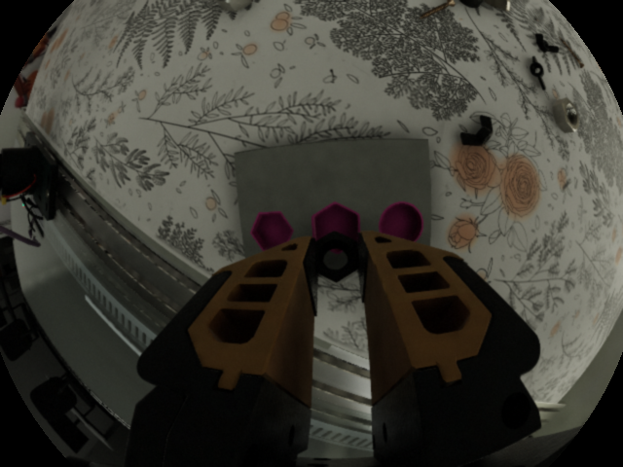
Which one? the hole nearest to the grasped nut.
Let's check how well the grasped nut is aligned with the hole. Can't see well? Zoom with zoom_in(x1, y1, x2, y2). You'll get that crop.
zoom_in(260, 170, 410, 320)
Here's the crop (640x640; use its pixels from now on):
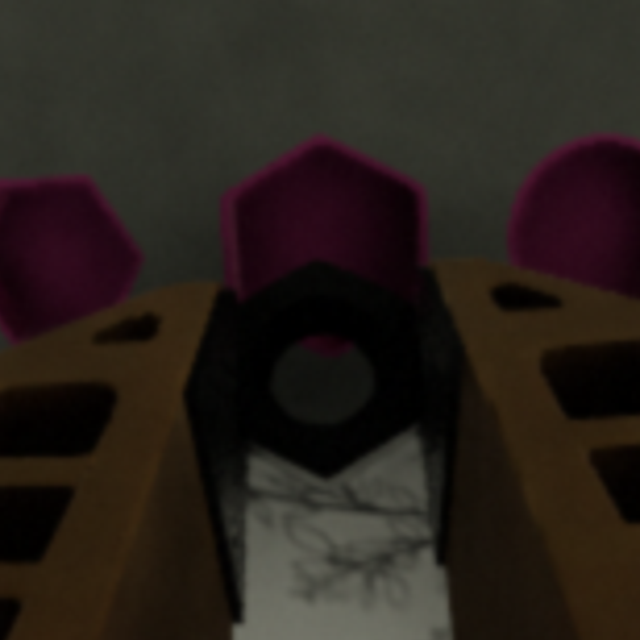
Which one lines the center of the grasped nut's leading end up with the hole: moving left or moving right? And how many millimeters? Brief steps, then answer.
Leading end at (324, 389), hole at (325, 248)
Gap along the axis ≈ 17.2 mm
Pushed straight in, it lands at (326, 339)
Its miss has a component of 2.8 px right
Scale that way ≈ 8.96 px/mm
Offset = 2.8 / 8.96 = 0.3 mm
Answer: Left, 0.3 mm
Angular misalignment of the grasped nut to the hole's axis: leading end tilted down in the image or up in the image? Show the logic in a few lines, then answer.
Leading end at (324, 389)
10 mm back along its center line: (321, 365)
If it were straight, that would be at (322, 428)
The difference has a component of 56.7 px up in the image
At about 10.9 px/mm, that's 56.7 / 10.9 = 5.2 mm
Its back end leans asin(5.2 / 10) = 31° that way, so its leading end points down in the image
Answer: Down
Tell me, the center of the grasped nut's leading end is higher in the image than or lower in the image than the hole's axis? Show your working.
Leading end at (324, 389), hole at (325, 248)
Gap along the axis ≈ 17.2 mm
Pushed straight in, it lands at (326, 339)
Its miss has a component of 90.5 px down in the image
Scale that way ≈ 8.71 px/mm
Offset = 90.5 / 8.71 = 10.4 mm
Answer: Lower
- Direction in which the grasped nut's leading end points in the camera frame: [0.12, 0.33, 0.94]
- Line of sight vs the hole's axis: 11 degrees
